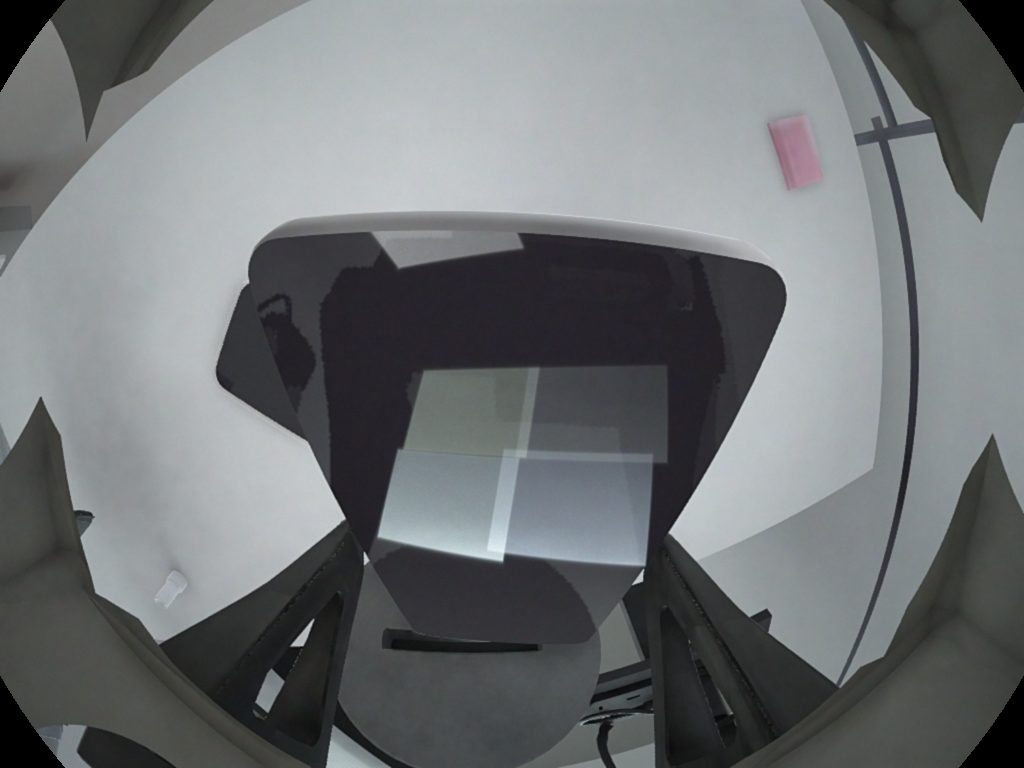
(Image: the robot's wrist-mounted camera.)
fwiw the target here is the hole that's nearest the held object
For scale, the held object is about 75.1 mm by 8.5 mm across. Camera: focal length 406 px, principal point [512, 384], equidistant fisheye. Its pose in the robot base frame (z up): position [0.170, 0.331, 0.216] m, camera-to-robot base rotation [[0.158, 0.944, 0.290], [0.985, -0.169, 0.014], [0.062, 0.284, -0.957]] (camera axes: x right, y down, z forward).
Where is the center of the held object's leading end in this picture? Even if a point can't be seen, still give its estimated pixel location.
[500, 633]
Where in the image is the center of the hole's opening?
[461, 642]
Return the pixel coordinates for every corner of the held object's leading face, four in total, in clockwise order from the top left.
[423, 617], [579, 626], [580, 644], [420, 634]
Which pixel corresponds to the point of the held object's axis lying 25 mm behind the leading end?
[501, 617]
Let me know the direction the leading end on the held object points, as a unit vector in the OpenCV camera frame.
[-0.03, 0.76, 0.64]
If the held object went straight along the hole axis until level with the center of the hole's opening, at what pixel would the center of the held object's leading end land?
[500, 644]
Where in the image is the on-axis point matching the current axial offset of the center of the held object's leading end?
[458, 630]
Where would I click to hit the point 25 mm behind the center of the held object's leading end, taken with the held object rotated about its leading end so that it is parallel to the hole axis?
[501, 616]
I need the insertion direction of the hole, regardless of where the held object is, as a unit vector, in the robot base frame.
[0.91, -0.16, -0.38]
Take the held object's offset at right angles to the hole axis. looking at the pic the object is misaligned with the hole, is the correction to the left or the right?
to the left
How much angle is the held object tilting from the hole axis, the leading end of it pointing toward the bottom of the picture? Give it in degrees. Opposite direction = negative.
-1
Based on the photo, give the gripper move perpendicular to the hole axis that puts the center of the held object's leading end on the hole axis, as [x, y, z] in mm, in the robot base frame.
[-3.8, -18.1, -1.2]
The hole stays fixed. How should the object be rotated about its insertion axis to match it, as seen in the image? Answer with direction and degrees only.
counterclockwise 6 degrees
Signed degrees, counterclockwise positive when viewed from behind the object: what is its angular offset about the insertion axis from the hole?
-6
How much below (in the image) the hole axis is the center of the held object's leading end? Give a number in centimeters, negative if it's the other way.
0.0
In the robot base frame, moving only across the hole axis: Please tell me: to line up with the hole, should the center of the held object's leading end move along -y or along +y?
-y
